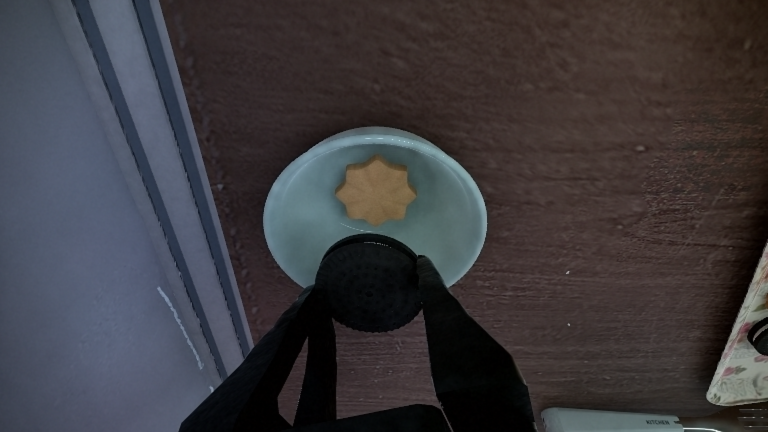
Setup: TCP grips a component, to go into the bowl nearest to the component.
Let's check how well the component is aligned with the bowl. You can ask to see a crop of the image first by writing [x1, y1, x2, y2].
[180, 0, 580, 400]
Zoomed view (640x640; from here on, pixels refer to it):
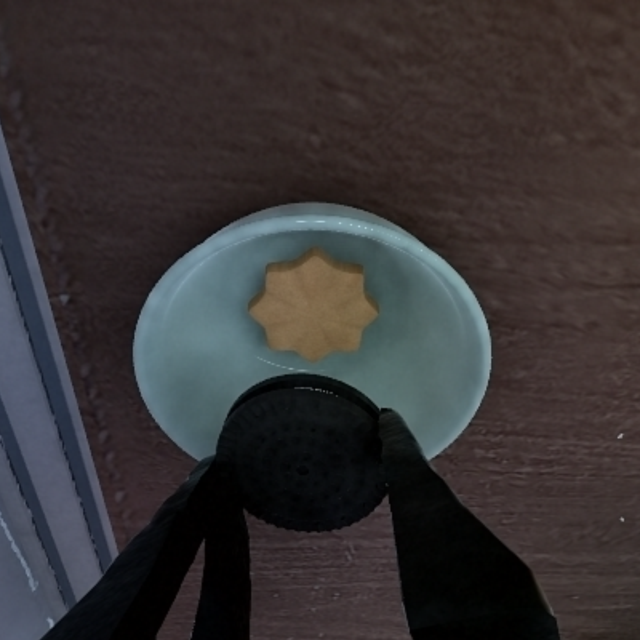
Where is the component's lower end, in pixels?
(307, 442)
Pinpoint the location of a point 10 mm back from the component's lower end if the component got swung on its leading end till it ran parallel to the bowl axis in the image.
(307, 471)
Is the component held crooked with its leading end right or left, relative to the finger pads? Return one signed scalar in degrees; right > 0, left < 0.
5
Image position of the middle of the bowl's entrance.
(312, 380)
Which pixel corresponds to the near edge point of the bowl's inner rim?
(316, 229)
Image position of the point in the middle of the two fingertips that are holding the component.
(308, 447)
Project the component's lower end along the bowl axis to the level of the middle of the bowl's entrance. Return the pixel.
(309, 381)
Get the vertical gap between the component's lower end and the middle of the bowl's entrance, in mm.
25.0
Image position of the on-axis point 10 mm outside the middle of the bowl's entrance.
(312, 403)
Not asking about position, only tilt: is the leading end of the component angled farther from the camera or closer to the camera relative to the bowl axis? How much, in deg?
7° farther
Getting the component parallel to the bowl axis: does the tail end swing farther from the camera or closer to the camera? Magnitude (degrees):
7° farther
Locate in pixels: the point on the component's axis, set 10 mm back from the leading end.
(303, 467)
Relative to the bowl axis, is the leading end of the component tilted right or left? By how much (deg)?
6° right
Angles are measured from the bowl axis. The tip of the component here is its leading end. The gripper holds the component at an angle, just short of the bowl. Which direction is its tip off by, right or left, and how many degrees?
Right, 6 degrees
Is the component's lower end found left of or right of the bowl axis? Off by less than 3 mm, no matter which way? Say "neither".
neither
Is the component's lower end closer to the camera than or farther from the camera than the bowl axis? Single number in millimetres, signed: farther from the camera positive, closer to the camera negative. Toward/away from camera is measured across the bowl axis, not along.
0.4
